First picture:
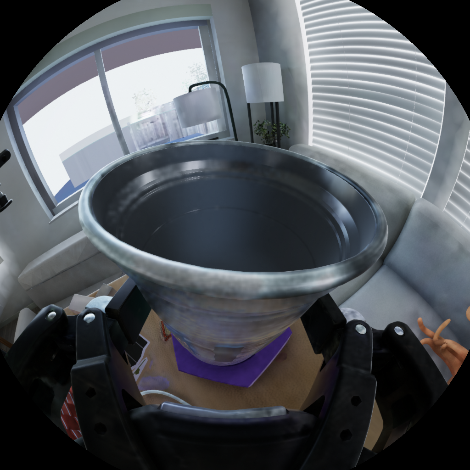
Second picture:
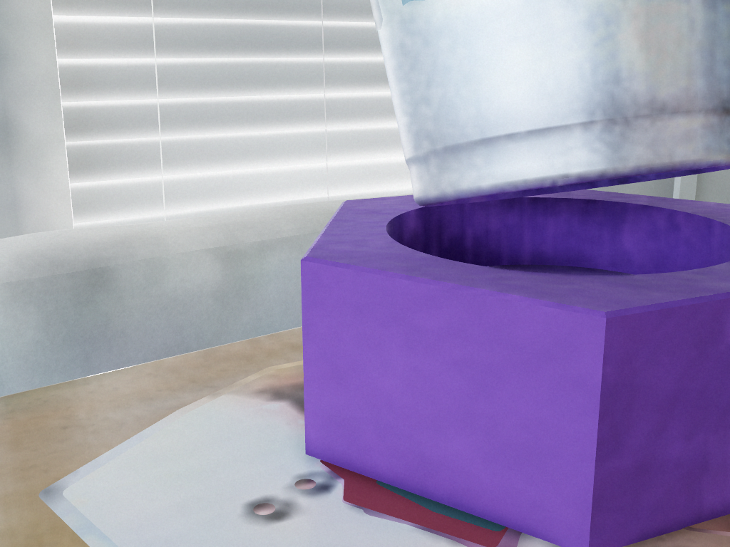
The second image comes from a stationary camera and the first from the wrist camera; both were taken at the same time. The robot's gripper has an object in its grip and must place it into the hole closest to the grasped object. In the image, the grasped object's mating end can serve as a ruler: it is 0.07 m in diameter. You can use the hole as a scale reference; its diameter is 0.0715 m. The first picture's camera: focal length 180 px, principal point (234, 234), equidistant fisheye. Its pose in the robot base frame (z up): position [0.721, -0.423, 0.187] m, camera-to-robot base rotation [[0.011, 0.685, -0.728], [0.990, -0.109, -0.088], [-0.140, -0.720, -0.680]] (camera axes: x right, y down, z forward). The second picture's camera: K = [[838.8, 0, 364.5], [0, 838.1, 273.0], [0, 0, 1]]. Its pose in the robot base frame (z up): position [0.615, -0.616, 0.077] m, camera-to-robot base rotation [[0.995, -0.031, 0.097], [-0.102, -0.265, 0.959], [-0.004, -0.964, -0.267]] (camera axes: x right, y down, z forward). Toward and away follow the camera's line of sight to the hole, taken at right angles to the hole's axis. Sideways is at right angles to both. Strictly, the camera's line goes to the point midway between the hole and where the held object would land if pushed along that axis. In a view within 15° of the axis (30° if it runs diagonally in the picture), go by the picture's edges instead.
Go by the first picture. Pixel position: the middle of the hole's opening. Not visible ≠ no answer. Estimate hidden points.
(224, 325)
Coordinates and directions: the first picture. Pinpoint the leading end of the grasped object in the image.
(221, 326)
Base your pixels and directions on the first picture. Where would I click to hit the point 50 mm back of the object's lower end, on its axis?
(224, 292)
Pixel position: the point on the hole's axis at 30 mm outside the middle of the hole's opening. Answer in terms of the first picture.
(216, 312)
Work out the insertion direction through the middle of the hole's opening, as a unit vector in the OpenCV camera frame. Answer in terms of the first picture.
[0.14, 0.72, 0.68]
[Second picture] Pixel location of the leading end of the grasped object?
(579, 187)
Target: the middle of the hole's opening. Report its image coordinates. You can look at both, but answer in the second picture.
(560, 228)
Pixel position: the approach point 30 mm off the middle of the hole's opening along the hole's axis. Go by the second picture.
(569, 79)
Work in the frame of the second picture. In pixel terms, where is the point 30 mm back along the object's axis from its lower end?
(563, 38)
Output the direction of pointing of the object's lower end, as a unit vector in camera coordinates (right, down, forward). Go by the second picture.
[0.12, 0.99, 0.05]
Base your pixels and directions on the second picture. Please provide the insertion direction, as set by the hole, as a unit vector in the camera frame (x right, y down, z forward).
[0.00, 0.96, 0.27]
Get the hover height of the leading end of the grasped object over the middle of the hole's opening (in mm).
8.6 mm
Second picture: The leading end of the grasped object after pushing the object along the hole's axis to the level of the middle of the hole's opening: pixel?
(576, 228)
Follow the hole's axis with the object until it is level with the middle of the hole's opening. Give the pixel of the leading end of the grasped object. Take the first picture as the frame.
(223, 329)
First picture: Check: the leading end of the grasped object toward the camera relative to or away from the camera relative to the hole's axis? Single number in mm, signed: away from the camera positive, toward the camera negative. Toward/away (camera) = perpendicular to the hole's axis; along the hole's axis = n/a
-2.5
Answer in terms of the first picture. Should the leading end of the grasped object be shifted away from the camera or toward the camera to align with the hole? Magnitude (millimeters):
Away, 2.5 mm
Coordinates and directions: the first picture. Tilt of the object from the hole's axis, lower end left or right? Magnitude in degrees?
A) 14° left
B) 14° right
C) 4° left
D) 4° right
A
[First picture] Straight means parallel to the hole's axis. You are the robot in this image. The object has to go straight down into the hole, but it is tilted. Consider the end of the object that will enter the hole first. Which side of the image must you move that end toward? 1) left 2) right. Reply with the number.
2
